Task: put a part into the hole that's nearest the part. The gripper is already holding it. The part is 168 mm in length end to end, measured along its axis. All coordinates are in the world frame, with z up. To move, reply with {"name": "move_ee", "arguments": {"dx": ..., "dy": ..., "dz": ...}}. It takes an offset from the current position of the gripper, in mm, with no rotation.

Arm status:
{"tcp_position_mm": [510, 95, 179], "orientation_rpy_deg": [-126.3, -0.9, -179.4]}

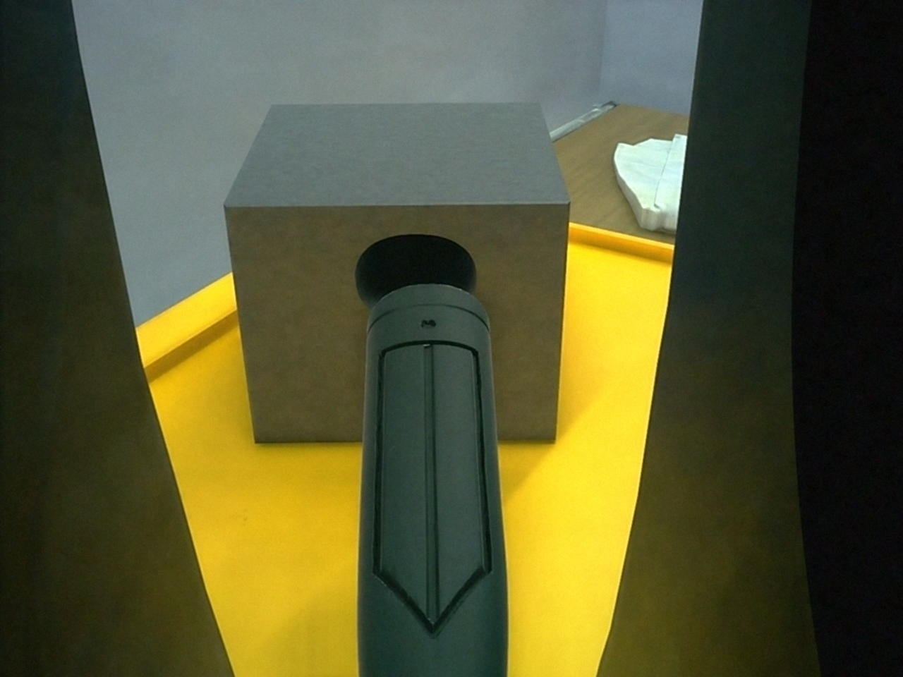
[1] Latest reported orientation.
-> [-126.3, -0.9, -179.4]
